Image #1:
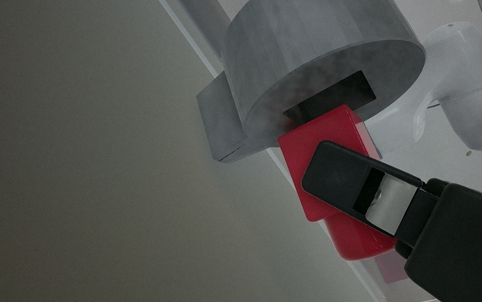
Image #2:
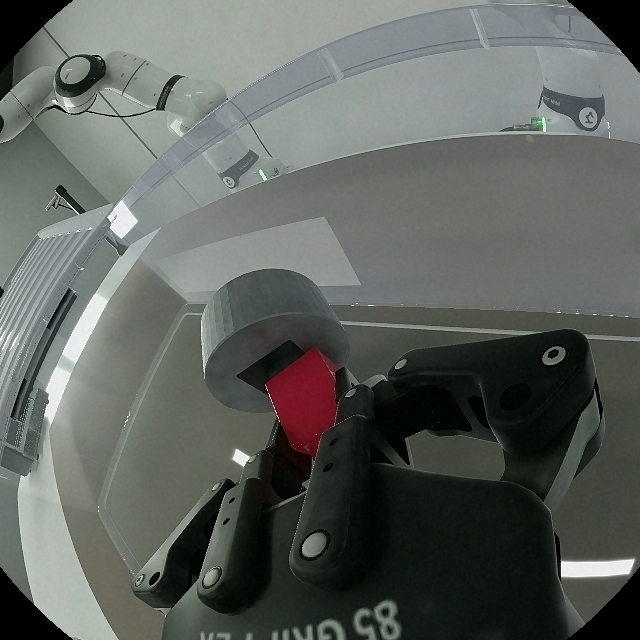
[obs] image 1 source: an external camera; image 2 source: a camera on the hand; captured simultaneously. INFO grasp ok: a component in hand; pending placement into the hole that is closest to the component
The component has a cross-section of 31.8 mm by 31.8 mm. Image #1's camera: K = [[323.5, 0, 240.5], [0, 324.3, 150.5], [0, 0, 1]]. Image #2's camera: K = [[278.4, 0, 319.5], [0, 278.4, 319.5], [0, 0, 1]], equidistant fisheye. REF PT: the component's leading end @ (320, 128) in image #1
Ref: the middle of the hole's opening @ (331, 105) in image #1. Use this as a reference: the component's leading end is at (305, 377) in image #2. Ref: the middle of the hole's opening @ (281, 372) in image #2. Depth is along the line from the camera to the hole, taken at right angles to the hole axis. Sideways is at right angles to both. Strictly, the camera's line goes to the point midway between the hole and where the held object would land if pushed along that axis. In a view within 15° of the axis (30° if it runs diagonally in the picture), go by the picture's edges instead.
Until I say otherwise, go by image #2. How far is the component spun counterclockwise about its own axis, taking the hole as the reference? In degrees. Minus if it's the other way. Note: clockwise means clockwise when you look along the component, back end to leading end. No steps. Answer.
+1
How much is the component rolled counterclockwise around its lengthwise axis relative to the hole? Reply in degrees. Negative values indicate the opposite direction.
+1
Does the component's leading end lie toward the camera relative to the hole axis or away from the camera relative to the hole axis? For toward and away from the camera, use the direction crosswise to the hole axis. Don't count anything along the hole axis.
away
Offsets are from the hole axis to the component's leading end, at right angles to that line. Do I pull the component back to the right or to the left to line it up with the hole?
left
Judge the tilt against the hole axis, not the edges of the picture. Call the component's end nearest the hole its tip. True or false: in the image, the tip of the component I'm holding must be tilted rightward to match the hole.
True
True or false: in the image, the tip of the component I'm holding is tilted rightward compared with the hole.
False
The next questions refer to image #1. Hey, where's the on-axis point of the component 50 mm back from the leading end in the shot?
(366, 237)
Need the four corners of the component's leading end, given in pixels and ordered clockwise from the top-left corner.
(275, 138), (344, 103), (361, 119), (302, 147)
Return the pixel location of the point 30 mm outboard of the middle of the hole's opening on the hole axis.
(360, 170)
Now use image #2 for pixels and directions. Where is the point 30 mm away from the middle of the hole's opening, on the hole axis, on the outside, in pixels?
(298, 422)
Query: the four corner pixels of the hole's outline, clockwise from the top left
(235, 376), (289, 339), (322, 368), (274, 398)
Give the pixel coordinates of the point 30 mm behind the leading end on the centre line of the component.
(329, 424)
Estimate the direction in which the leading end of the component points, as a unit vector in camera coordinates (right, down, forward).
[-0.40, -0.61, 0.68]
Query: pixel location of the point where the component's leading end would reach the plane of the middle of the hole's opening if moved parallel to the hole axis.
(303, 371)
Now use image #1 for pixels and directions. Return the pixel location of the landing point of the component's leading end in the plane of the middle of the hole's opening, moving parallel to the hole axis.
(317, 120)
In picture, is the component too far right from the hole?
No
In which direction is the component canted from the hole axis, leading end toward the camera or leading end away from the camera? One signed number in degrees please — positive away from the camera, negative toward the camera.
-4
